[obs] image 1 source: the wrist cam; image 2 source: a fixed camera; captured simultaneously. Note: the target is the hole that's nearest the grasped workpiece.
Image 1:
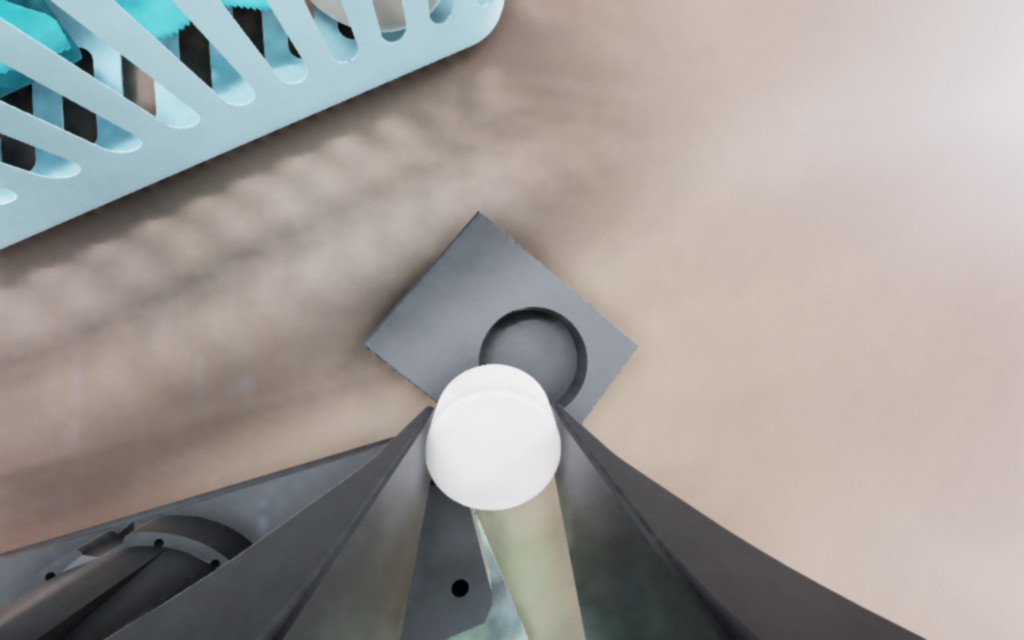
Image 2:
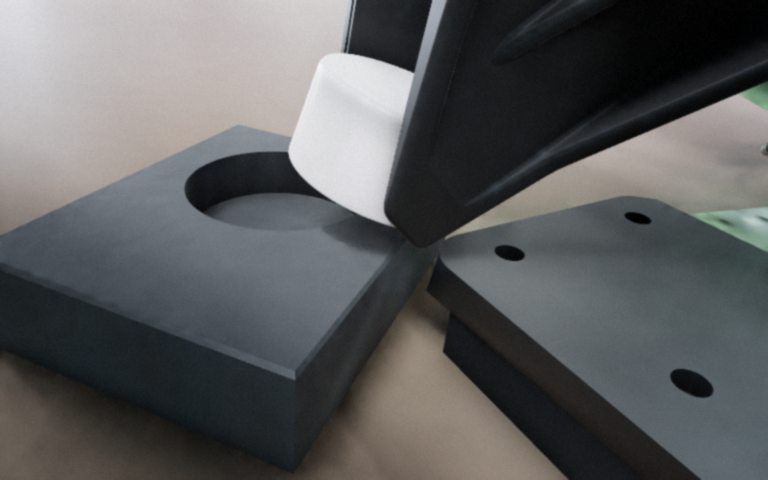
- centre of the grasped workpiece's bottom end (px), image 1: (493, 417)
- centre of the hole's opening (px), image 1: (534, 361)
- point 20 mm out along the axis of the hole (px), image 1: (546, 367)
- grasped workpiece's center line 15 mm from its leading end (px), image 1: (493, 444)
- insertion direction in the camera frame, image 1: [-0.13, 0.05, 0.99]
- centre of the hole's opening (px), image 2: (280, 185)
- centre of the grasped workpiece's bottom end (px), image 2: (378, 180)
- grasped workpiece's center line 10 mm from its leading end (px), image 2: (396, 138)
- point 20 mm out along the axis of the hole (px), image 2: (280, 100)
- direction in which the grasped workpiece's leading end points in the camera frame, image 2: [-0.37, 0.82, 0.45]
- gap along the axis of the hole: 7.8 mm
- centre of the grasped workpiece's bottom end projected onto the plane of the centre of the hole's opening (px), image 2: (375, 213)
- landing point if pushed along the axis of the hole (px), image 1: (492, 412)
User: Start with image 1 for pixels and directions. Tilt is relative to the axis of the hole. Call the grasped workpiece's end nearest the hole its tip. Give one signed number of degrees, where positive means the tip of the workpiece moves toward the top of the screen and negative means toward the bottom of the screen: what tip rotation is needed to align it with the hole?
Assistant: -16.0
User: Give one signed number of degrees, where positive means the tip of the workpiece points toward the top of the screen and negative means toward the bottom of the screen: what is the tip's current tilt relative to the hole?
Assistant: 16.0
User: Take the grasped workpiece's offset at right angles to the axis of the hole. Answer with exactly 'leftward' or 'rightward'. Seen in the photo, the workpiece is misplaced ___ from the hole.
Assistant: leftward
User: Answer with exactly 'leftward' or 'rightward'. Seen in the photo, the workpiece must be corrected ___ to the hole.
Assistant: rightward
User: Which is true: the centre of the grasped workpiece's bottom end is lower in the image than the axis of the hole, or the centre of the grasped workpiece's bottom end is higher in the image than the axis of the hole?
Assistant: lower
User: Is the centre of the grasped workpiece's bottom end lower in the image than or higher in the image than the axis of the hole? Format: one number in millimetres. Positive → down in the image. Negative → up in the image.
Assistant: 18.2
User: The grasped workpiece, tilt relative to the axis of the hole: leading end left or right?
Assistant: right
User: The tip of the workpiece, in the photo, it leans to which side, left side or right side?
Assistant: right
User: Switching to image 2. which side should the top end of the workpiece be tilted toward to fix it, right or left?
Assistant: left
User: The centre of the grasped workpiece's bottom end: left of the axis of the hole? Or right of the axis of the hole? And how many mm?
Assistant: right, 21.3 mm
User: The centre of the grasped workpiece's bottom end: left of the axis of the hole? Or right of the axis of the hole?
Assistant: right
